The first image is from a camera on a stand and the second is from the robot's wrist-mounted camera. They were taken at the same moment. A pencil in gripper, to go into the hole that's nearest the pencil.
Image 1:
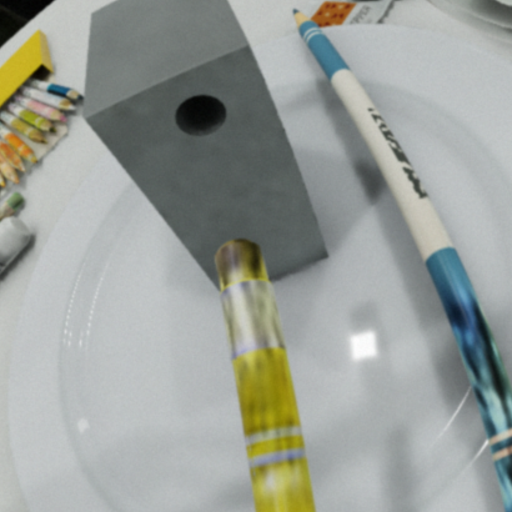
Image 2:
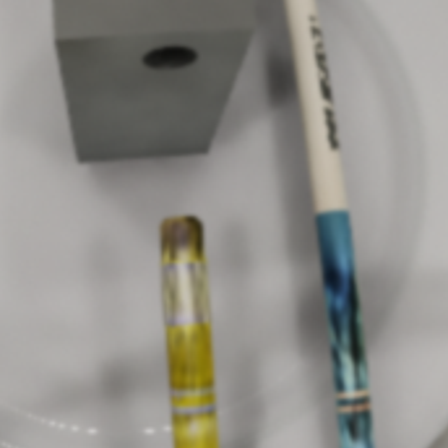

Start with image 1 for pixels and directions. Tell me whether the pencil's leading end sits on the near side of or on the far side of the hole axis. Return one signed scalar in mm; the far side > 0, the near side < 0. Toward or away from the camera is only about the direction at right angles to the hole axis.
5.4
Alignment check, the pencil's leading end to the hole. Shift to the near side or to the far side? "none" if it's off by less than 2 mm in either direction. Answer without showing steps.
near side
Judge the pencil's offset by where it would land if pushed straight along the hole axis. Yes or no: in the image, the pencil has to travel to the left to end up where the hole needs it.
Yes
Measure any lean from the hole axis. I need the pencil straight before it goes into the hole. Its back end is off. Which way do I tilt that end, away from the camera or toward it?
Toward the camera.
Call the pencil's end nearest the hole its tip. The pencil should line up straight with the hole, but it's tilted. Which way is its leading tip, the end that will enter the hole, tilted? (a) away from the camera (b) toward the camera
b
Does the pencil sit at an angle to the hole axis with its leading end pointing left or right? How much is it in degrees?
left, 1 deg
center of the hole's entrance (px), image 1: (200, 116)
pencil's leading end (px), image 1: (236, 248)
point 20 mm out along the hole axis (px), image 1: (219, 198)
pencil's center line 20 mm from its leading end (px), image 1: (263, 381)
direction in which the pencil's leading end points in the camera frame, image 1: [-0.10, -0.88, 0.47]
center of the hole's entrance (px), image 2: (170, 58)
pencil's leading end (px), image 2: (180, 218)
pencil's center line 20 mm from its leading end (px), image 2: (189, 343)
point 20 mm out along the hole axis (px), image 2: (181, 176)
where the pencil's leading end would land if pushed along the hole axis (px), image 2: (166, 71)
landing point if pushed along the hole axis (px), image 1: (211, 137)
